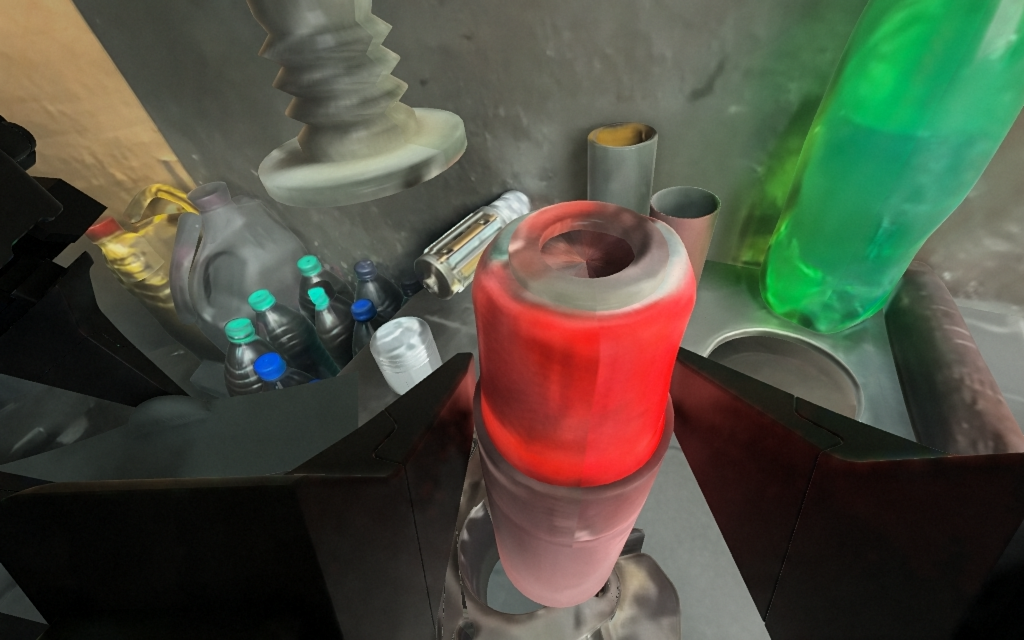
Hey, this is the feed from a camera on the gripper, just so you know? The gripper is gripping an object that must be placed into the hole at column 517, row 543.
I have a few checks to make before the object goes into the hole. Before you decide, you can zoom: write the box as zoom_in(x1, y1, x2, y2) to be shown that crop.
zoom_in(350, 150, 840, 640)
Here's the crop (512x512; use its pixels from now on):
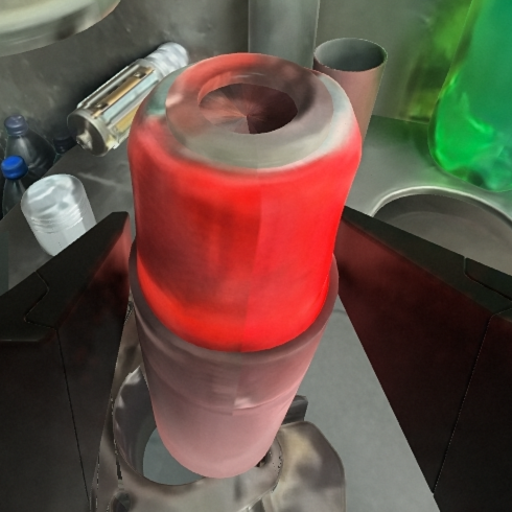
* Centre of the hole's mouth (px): (174, 411)
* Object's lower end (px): (215, 406)
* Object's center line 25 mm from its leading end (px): (217, 380)
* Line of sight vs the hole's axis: 19°
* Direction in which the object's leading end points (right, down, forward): [0.03, 0.71, 0.71]
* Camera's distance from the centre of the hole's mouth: 19.6 cm
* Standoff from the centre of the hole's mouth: 4.2 mm
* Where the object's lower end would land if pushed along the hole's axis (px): (215, 409)
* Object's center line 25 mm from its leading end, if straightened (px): (211, 379)

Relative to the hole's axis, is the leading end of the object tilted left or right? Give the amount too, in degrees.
5° left

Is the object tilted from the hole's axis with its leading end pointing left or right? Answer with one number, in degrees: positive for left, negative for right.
5

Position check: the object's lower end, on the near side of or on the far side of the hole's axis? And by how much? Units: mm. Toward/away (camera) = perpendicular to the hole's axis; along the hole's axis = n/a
3.1 mm to the near side

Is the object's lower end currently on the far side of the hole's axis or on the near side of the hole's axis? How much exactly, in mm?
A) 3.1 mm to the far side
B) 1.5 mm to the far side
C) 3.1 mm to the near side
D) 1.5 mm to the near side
C

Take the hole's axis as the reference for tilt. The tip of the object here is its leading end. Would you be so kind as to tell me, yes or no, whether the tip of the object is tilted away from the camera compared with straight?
Yes
